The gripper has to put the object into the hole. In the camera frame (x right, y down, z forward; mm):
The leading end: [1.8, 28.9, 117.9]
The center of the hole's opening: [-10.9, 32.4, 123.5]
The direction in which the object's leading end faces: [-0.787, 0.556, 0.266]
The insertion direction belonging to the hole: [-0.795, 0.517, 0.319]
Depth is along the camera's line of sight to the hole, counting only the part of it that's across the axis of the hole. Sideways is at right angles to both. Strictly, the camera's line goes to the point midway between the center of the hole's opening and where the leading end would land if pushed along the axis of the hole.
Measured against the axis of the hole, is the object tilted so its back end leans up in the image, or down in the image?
up

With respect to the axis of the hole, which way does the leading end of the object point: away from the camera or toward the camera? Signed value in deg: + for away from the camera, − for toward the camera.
-3

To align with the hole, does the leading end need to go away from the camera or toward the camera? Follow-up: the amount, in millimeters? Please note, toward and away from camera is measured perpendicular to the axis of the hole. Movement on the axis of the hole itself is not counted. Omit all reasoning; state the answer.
0 mm

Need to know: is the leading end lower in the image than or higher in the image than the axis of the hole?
lower
